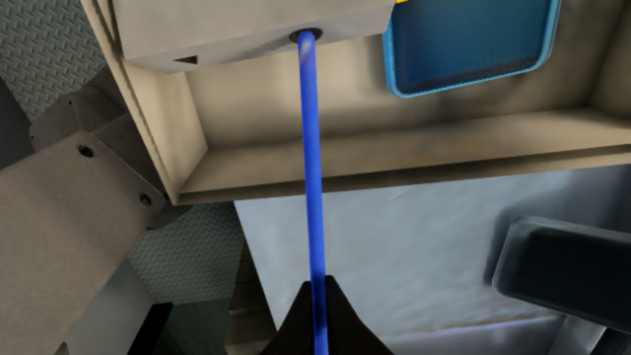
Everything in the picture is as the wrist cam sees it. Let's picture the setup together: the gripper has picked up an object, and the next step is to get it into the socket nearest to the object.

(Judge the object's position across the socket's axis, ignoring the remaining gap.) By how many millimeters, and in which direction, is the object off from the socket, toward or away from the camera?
4 mm toward the camera
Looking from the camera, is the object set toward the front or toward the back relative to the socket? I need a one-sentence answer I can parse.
It is set toward the front.
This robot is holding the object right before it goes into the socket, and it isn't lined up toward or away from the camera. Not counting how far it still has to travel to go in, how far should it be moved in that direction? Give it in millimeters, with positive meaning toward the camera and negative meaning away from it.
-4 mm
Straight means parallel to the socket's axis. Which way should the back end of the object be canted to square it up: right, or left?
It should be canted right.
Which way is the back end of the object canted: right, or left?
It's canted left.
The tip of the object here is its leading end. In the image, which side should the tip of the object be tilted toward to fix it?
Left
